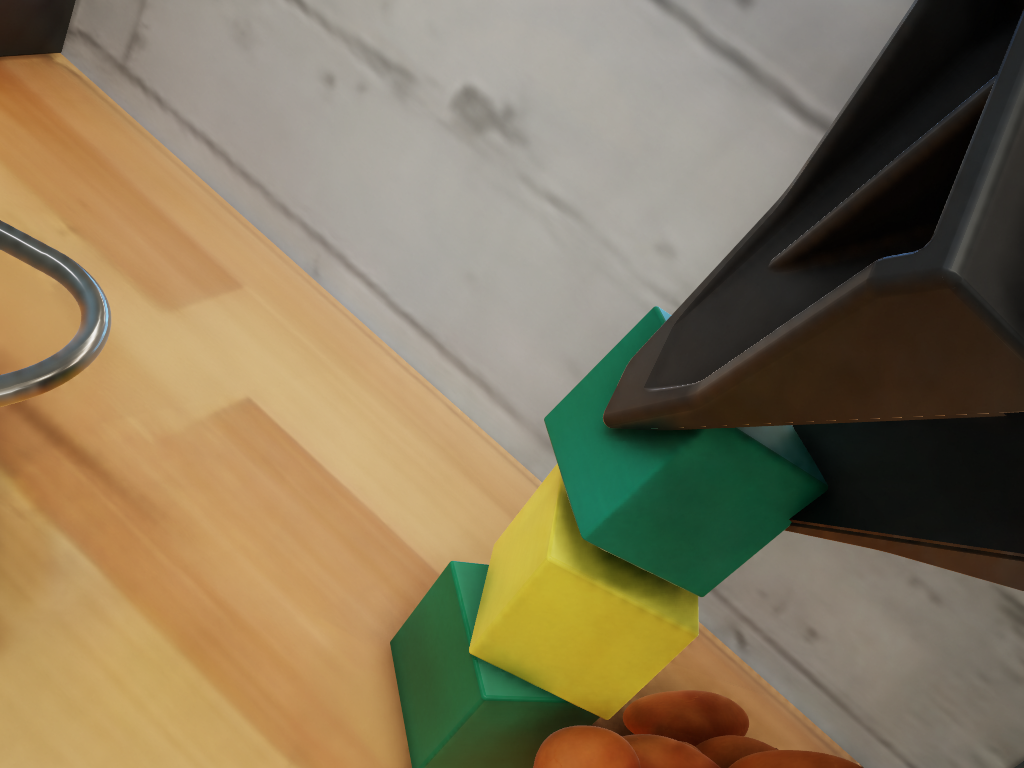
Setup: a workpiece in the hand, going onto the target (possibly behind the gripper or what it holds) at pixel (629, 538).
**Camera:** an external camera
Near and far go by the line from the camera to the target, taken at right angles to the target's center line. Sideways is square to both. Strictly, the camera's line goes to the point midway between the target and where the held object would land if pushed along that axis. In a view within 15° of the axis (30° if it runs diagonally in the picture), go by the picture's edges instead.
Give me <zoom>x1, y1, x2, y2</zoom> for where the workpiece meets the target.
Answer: <zoom>410, 310, 840, 740</zoom>
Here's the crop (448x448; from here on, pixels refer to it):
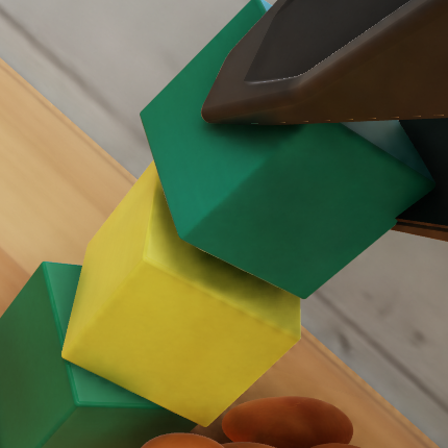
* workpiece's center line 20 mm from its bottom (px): (304, 126)
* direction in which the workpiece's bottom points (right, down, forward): [-0.64, 0.67, 0.38]

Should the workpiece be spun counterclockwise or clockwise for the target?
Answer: Clockwise

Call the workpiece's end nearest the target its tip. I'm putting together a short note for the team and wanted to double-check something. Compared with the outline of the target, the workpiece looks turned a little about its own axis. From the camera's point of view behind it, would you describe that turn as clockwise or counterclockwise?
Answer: Counterclockwise
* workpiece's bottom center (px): (218, 205)
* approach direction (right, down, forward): [-0.47, 0.69, 0.55]
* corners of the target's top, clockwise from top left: (162, 145), (301, 220), (303, 340), (142, 257)
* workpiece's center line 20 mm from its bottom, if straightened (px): (288, 125)

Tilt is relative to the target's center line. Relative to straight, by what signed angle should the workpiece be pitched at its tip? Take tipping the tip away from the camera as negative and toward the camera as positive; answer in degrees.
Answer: -12°

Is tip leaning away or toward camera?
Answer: toward
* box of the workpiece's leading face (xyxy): [136, 112, 304, 302]
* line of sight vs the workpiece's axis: 67 deg
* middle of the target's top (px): (228, 237)
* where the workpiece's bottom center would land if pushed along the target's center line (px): (203, 223)

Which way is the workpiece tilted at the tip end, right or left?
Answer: Left

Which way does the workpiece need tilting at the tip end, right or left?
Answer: Right
